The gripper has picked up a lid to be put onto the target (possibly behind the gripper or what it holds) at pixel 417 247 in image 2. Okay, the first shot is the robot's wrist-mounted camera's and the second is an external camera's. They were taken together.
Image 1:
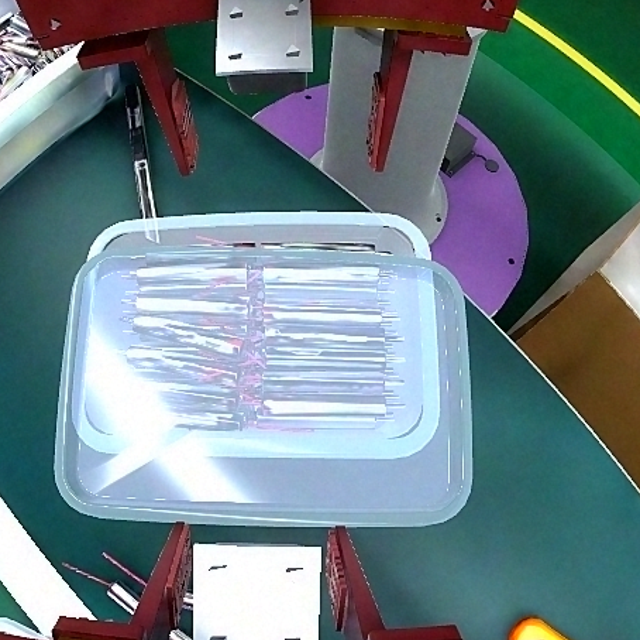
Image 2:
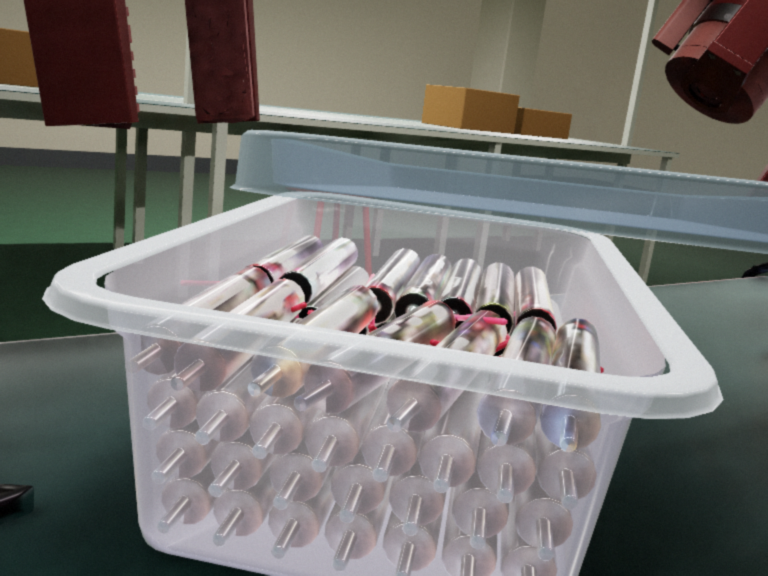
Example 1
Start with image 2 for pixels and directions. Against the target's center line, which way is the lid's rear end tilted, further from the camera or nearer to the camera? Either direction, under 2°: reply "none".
Further
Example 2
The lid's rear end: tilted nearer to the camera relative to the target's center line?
No
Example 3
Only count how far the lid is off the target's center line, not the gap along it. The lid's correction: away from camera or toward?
Toward the camera.
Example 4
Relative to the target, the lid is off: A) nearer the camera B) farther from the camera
B
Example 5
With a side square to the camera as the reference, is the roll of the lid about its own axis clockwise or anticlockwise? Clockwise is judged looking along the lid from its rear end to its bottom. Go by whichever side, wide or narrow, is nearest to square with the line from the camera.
Anticlockwise
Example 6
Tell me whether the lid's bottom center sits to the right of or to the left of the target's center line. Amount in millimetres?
Right, 30.8 mm
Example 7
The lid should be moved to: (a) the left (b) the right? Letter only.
a
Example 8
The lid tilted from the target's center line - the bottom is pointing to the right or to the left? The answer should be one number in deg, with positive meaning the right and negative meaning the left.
+1
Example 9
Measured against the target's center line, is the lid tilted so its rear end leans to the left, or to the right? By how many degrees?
Left, 1°
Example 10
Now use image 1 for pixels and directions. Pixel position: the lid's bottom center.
[266, 382]
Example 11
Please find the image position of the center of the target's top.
[248, 323]
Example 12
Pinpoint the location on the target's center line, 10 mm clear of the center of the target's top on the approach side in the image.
[246, 317]
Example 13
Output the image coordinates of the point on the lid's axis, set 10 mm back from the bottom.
[266, 377]
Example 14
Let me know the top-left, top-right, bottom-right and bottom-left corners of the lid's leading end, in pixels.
[82, 256], [455, 268], [465, 524], [58, 514]
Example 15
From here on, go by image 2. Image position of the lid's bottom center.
[537, 212]
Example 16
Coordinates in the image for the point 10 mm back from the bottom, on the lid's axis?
[542, 176]
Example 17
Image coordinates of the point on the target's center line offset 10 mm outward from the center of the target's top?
[422, 211]
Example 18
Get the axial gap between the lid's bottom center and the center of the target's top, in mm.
12.6 mm
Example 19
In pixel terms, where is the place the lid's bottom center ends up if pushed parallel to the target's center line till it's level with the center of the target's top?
[530, 257]
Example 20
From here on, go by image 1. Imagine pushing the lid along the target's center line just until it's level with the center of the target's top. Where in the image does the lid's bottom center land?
[268, 388]
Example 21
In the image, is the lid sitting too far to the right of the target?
Yes
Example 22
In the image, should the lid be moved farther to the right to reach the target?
No
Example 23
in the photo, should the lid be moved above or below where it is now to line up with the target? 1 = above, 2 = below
1
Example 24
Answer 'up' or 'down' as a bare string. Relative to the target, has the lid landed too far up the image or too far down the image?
down
